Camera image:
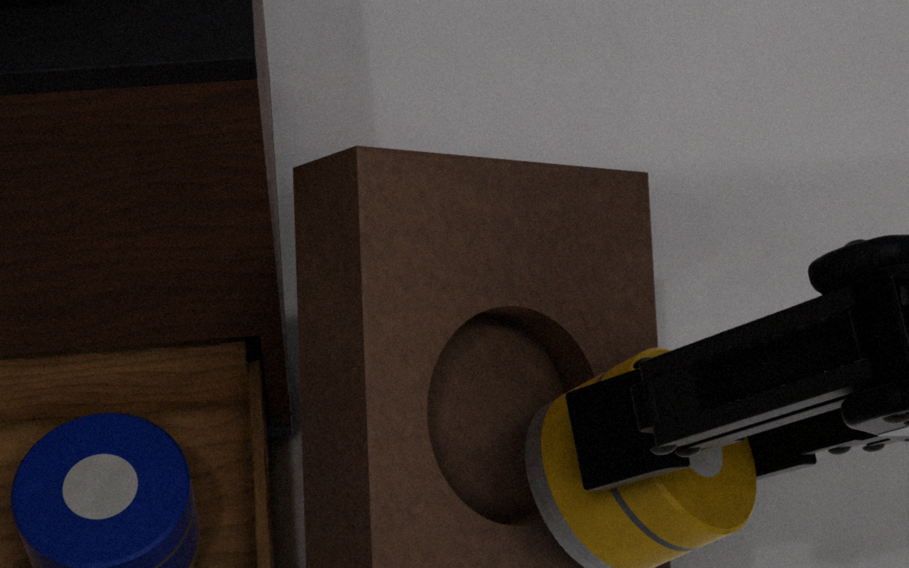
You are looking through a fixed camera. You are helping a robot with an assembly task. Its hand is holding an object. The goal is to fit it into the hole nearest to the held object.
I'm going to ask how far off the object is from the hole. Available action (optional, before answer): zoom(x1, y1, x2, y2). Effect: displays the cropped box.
zoom(380, 148, 800, 568)
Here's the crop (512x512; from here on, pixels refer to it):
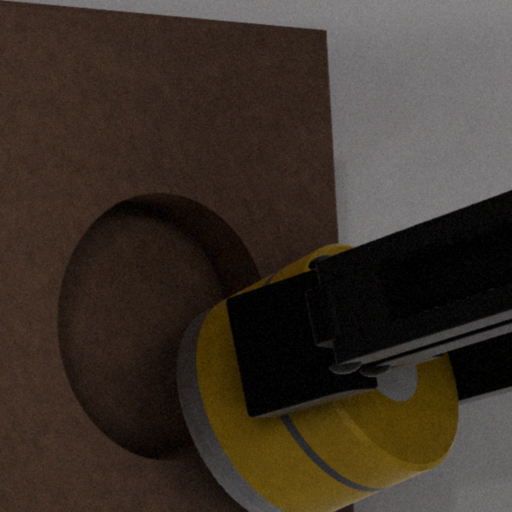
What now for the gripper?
Tilt the object's back end 19° down in the image and 14° closer to the camera, pivoting on its leading end. Shift the object 16 mm up in the image and 10 mm closer to the camera. Then guide it straight in.
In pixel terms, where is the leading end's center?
(256,415)
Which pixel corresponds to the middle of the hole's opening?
(167,325)
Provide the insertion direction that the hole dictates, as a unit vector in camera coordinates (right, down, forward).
[-0.58, 0.12, 0.81]
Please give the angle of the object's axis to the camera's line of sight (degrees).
55
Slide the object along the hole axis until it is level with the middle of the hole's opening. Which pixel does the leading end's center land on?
(224,416)
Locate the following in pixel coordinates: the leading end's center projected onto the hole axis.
(199,322)
